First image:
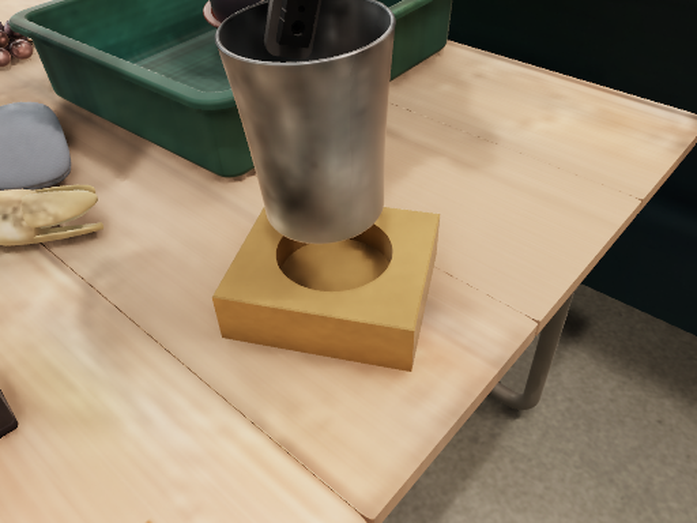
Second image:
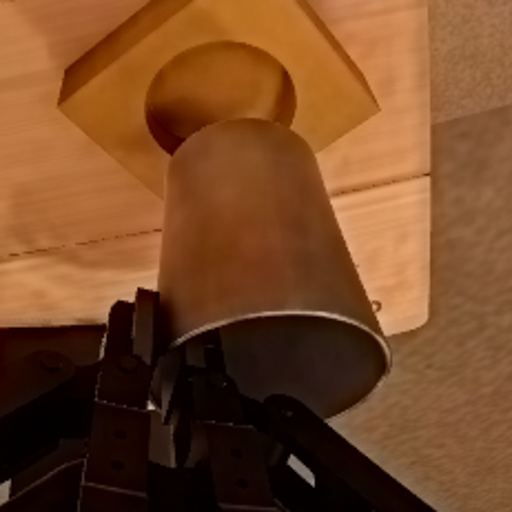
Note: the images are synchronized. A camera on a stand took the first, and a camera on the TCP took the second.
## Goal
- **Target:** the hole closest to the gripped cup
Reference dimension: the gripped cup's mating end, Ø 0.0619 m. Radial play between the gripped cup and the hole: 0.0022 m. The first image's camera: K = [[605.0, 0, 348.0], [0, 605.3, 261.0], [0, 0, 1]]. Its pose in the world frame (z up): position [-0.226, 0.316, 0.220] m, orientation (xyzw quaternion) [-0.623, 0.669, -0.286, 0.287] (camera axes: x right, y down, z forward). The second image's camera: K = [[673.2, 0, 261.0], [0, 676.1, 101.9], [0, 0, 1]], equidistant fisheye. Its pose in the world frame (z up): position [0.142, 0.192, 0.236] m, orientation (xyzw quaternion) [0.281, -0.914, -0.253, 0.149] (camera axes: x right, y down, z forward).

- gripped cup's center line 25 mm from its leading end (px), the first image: (320, 167)
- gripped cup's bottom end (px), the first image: (325, 208)
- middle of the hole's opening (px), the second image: (221, 108)
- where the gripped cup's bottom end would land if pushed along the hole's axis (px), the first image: (328, 260)
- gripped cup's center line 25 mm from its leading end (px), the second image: (247, 221)
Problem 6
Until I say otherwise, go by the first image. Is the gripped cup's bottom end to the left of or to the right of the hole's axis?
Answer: left
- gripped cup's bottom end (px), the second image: (241, 175)
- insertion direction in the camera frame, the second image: [-0.13, -0.55, 0.83]
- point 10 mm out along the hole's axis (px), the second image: (222, 121)
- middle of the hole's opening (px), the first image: (334, 250)
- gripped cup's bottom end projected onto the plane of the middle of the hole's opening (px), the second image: (232, 122)
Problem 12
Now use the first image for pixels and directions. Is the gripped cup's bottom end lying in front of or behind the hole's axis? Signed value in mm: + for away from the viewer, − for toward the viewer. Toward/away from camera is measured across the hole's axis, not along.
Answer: -9
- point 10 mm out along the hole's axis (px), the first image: (333, 237)
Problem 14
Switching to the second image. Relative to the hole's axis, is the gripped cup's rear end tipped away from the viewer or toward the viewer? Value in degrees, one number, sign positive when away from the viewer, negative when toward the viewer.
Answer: 2
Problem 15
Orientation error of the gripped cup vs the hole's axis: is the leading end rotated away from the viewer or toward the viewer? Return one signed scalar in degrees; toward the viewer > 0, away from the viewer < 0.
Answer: 2
